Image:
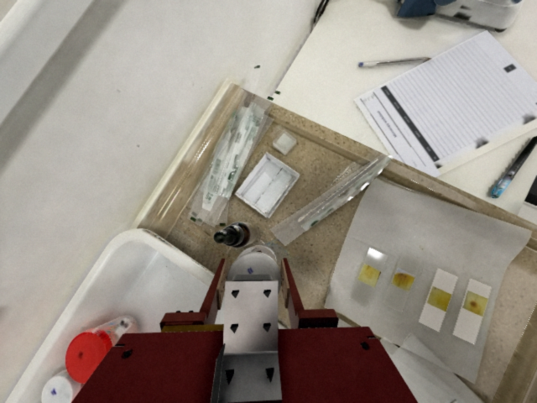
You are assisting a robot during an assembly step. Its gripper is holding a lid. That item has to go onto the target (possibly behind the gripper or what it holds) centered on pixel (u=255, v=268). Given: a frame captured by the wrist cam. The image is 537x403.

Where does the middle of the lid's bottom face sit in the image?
x=254, y=278
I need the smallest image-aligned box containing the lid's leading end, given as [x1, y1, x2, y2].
[227, 251, 280, 306]
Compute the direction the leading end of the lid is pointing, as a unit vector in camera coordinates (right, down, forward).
[-0.06, 0.12, 0.99]
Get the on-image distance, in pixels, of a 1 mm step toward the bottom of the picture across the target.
0.9
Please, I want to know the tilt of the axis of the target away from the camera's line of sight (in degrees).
16.0 deg
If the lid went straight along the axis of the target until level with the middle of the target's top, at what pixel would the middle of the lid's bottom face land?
x=258, y=271
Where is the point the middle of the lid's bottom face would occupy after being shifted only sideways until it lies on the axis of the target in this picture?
x=249, y=274
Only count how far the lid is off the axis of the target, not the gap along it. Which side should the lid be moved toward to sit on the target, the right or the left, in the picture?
left
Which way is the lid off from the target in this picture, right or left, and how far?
Right, 5 mm
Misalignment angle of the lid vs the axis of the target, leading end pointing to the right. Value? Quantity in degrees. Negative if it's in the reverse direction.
-9.9
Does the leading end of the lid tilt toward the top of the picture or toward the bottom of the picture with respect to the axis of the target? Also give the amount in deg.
up, 1.2 deg
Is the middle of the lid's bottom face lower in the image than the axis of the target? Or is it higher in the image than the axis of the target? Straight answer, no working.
lower
